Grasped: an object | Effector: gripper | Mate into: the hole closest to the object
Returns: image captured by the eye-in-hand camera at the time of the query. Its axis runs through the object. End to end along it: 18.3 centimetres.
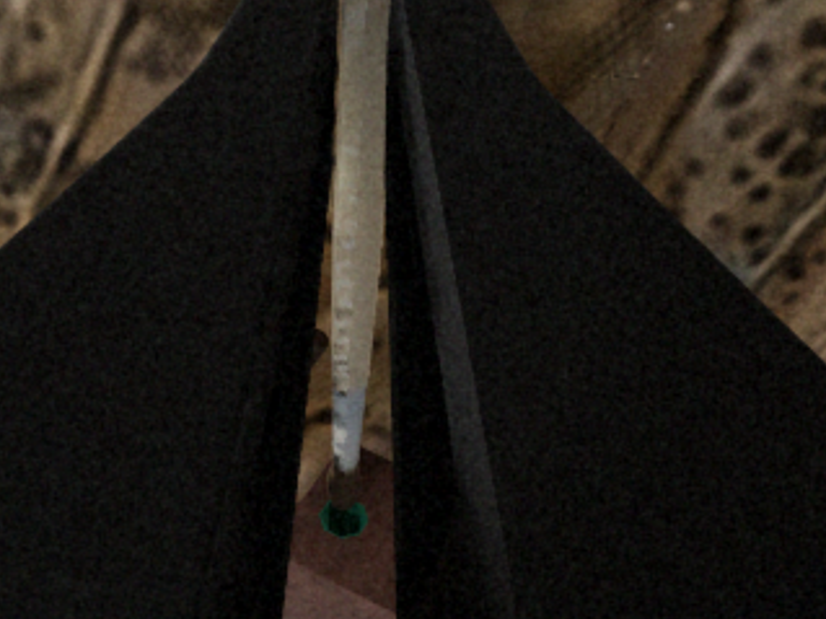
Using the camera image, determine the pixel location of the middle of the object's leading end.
(343, 499)
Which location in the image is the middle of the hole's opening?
(343, 517)
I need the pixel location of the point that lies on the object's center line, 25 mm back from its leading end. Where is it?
(346, 438)
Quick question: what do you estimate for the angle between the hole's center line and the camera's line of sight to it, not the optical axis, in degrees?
24
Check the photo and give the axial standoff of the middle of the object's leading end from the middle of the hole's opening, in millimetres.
1.5
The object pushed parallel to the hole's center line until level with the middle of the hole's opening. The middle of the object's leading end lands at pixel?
(342, 502)
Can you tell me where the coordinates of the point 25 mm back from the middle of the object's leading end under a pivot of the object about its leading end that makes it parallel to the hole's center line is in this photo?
(349, 434)
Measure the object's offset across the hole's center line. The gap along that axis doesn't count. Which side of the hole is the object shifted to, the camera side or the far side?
The far side, 2.8 mm.
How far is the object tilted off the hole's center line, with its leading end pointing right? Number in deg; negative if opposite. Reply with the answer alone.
1
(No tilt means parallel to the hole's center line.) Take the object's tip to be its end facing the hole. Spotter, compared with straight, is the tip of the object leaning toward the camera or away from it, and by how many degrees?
Away from the camera, 2°
